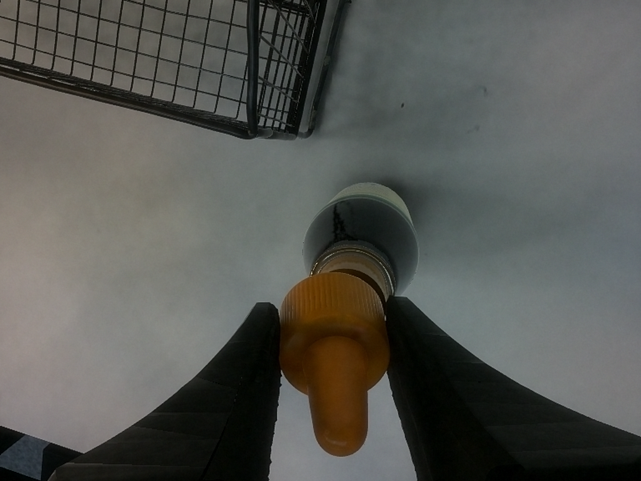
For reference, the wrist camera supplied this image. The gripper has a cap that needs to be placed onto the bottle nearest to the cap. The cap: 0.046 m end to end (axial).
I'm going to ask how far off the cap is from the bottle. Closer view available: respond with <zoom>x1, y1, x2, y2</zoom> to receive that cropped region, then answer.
<zoom>170, 180, 440, 450</zoom>
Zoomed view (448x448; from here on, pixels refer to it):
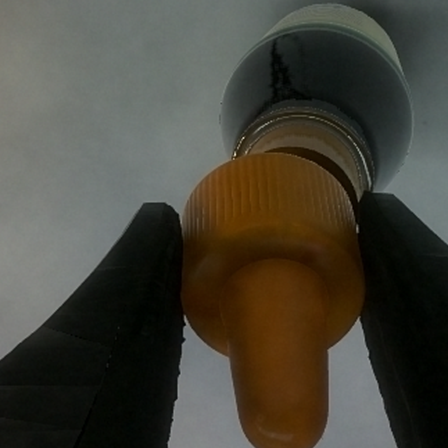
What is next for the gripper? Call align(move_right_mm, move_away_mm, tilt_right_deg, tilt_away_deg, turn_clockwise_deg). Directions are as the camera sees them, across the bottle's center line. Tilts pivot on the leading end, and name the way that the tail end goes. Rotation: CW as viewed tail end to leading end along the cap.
align(3.7, -1.3, -13, -10, 0)
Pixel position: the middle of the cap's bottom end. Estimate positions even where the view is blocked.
x=267, y=225
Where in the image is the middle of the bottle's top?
x=292, y=209
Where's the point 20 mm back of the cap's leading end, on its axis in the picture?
x=273, y=300
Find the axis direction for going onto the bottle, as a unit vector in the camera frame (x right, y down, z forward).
[0.15, -0.21, 0.96]
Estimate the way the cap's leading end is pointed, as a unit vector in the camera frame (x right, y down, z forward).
[-0.03, -0.43, 0.90]
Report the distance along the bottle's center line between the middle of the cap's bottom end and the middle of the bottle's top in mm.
7.7 mm
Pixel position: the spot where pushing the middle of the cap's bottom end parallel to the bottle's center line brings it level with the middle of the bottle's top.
x=272, y=209
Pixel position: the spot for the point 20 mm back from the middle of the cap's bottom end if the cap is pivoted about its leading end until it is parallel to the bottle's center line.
x=251, y=274
